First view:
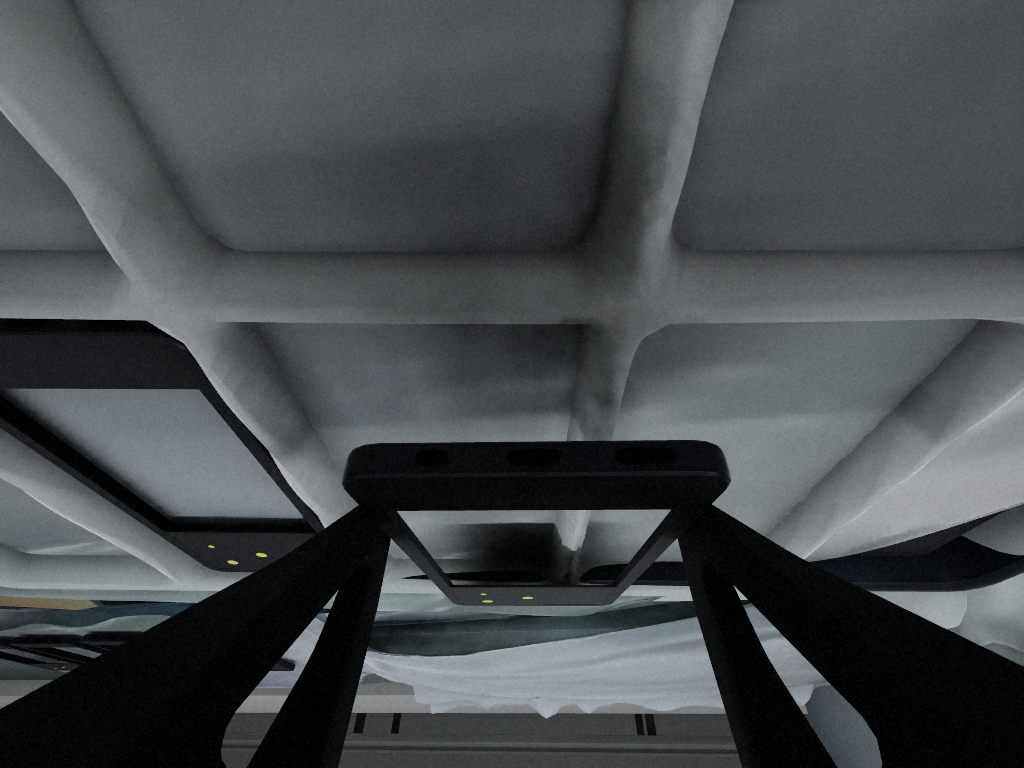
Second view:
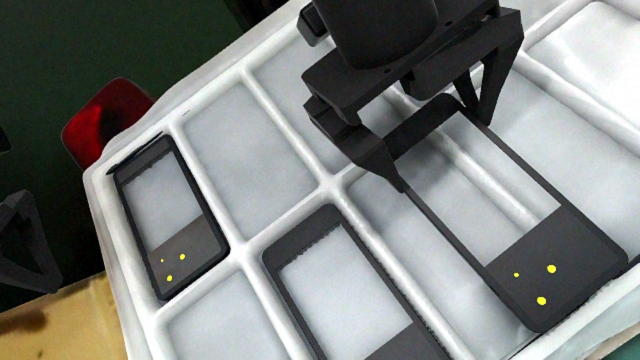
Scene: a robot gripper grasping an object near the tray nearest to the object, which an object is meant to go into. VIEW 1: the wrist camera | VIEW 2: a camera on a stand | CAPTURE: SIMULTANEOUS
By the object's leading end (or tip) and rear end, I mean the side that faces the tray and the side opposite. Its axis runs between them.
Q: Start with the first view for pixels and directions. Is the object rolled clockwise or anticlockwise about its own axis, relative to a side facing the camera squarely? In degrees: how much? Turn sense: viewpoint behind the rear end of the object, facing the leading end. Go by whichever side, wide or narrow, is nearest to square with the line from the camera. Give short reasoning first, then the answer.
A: Across its leading end, its midline runs from [421, 548] to [644, 548]
Square to the camera, that would run from [422, 548] to [644, 548]
So it's rolled about 0°
So: 0 deg
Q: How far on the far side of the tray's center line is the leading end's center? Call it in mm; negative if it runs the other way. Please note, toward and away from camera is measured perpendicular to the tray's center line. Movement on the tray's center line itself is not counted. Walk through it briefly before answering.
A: The first view: leading end at [532, 548], tray at [447, 509]
The second view: leading end at [484, 201], tray at [447, 229]
Let g be the gap along the axis, d the offset away from the first view's camera, and s the offset to the right in the first view
s ≈ 29.9 mm
In the first view it looks 10.4 mm out along the axis: 0.91 g + 0.42 d - 0.04 s = 10.4
In the second view it looks 18.8 mm out along the axis: 0.29 g - 0.79 d + 0.53 s = 18.8
Solving: g = 12.4 mm, d = 0.8 mm
So: 0.8
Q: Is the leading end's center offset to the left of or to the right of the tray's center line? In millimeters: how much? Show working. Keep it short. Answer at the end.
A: Leading end at [532, 548], tray at [447, 509]
Gap along the axis ≈ 12.5 mm
Pushed straight in, it lands at [531, 513]
Its miss has a component of 84.0 px to the right
Scale that way ≈ 2.81 px/mm
Offset = 84.0 / 2.81 = 29.9 mm
So: Right, 29.9 mm
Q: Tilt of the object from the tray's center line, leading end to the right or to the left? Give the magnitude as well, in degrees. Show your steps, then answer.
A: Leading end at [532, 548]
10 mm back along its center line: [532, 580]
If it were straight, that would be at [532, 579]
The difference has a component of 0.4 px to the right
At about 3.06 px/mm, that's 0.4 / 3.06 = 0.1 mm
Its rear end leans asin(0.1 / 10) = 1° that way, so its leading end points to the left
So: Left, 1 deg
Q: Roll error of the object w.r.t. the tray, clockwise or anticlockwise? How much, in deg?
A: Anticlockwise, 1 deg
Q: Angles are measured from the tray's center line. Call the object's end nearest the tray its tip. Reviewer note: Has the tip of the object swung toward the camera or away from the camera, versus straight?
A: The tip has swung 7° toward the camera.
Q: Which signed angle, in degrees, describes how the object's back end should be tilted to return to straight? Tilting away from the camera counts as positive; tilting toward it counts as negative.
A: -7°
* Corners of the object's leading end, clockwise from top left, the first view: [336, 442], [735, 438], [609, 590], [455, 590]
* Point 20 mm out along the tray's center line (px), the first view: [441, 567]
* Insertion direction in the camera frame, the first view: [0.01, -0.75, 0.66]
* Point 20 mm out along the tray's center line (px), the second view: [447, 221]
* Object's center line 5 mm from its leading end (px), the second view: [485, 199]
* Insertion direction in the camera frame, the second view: [0.30, 0.40, 0.87]
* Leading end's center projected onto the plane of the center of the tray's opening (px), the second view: [483, 207]
